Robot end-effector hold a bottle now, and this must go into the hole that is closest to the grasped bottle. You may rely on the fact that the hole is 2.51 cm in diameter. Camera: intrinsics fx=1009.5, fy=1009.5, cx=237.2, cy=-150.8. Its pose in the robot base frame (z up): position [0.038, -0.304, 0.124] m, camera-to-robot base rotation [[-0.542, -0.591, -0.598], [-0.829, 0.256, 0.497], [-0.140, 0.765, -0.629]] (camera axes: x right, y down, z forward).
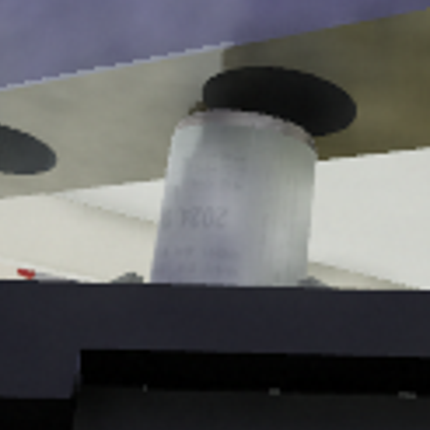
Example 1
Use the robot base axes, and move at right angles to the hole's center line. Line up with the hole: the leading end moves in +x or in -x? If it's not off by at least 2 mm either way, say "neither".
+x
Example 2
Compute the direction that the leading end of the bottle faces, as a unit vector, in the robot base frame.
[0.10, -0.05, -0.99]
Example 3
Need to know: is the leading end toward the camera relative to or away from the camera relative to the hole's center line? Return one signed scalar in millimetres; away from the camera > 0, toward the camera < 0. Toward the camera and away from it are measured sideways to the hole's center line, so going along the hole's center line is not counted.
8.1
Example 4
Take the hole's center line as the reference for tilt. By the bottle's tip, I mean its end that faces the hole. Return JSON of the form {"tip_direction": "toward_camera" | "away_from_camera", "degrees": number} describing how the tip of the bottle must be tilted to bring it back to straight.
{"tip_direction": "away_from_camera", "degrees": 6.4}
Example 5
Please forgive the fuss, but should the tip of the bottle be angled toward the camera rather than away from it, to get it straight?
No
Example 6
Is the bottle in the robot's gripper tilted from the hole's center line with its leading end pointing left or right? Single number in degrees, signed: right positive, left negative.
-0.8
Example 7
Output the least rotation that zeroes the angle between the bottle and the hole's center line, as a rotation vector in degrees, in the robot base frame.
[3, 6, 0]
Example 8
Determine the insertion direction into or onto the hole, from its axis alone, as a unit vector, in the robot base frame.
[0.00, 0.00, -1.00]
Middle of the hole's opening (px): (278, 104)
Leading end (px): (246, 131)
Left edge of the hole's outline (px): (201, 92)
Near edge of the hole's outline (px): (284, 68)
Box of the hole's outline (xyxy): [202, 66, 357, 138]
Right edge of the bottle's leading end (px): (316, 141)
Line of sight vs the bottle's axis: 72.7 degrees
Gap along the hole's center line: 1.8 mm
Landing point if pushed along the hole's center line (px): (248, 121)
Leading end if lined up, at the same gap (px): (277, 114)
